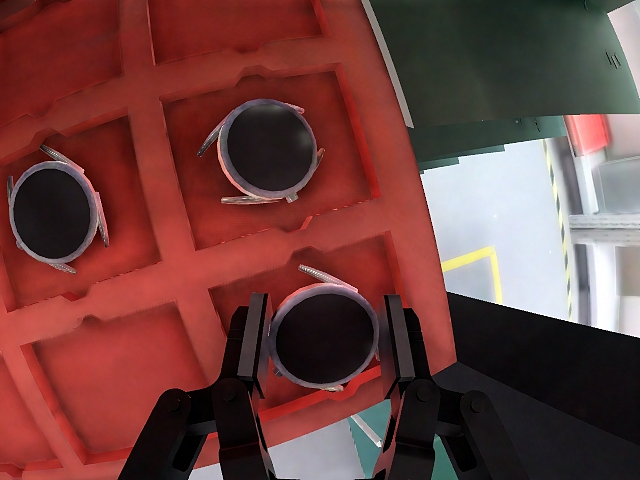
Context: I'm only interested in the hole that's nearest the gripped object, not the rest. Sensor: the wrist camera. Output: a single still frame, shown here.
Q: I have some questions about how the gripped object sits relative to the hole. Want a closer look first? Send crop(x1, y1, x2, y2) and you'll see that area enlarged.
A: crop(50, 90, 440, 480)
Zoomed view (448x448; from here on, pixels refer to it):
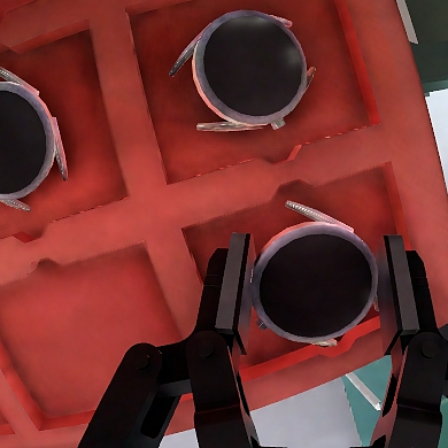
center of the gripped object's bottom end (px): (311, 277)
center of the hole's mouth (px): (316, 276)
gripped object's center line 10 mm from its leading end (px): (316, 288)
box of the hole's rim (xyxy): [176, 150, 424, 390]
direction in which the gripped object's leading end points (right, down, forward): [-0.18, -0.12, 0.98]
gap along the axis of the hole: 14 mm
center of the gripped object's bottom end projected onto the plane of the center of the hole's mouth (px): (301, 267)
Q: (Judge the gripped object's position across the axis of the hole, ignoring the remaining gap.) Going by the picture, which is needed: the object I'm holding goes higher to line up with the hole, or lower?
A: lower
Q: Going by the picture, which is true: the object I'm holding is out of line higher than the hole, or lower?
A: higher
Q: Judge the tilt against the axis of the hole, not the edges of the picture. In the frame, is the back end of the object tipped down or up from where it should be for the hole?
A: down
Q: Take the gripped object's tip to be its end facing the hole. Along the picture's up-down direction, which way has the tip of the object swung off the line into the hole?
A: Upward
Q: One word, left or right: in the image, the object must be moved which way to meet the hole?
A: right
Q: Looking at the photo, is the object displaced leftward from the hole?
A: Yes
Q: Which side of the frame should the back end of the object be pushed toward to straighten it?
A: Right
